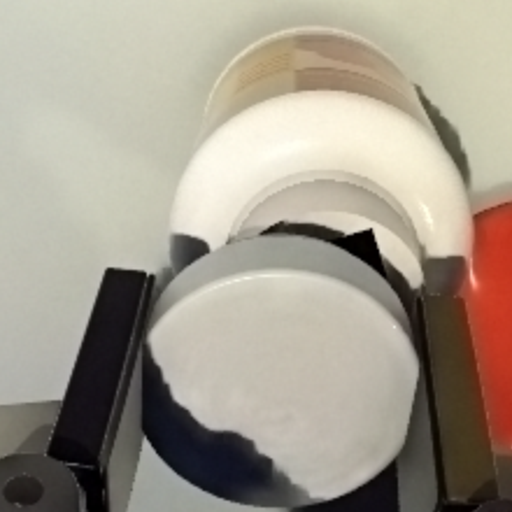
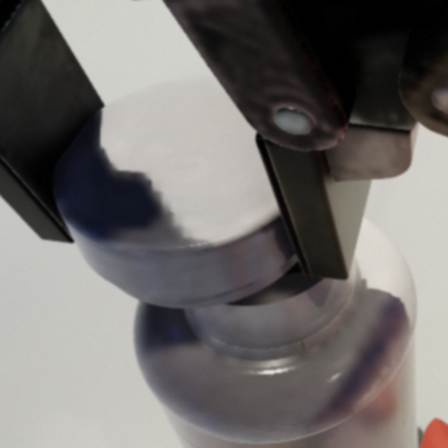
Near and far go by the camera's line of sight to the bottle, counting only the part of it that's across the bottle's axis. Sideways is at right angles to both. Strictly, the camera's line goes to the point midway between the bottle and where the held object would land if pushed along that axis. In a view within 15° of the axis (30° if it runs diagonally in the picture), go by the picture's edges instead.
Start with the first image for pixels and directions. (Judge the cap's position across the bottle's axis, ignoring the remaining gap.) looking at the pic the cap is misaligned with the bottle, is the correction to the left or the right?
to the right
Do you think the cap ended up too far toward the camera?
No
